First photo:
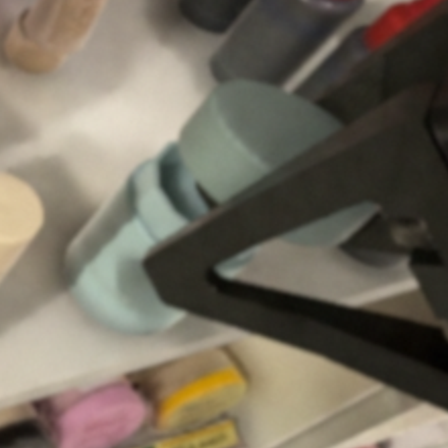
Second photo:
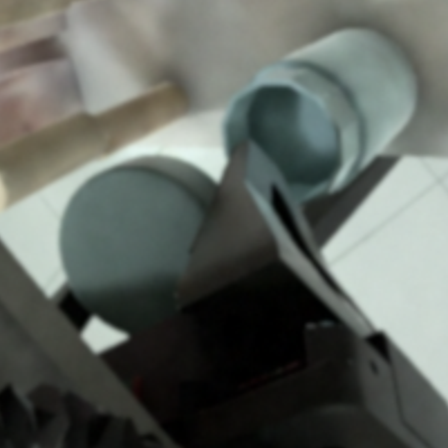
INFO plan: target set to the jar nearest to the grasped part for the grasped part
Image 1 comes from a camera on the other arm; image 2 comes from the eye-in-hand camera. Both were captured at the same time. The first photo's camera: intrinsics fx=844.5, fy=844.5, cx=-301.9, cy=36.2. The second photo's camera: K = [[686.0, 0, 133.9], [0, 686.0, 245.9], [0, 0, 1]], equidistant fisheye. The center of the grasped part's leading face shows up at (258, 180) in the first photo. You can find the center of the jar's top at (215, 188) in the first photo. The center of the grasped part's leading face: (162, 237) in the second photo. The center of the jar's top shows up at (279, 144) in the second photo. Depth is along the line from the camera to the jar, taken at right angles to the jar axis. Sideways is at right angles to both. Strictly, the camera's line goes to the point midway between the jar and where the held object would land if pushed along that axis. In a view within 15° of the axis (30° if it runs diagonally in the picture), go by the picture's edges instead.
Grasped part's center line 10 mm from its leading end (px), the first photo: (283, 154)
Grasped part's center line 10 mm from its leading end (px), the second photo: (146, 249)
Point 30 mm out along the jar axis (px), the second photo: (223, 184)
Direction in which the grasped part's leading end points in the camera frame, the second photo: [0.41, -0.30, 0.86]
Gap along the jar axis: 0.0343 m
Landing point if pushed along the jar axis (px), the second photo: (230, 186)
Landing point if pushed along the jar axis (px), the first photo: (192, 241)
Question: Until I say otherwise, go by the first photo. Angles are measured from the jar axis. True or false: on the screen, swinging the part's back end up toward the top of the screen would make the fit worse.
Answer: True
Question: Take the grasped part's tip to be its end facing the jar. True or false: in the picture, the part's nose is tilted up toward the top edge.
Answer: False
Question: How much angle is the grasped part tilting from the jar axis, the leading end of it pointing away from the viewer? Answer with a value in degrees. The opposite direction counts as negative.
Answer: -16
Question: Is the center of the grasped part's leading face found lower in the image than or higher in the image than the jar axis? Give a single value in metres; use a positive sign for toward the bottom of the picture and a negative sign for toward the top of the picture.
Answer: +0.0056
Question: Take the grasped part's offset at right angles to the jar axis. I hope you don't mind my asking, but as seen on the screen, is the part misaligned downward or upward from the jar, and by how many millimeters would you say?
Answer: Downward, 5.6 mm
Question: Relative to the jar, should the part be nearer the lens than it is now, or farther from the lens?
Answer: Farther
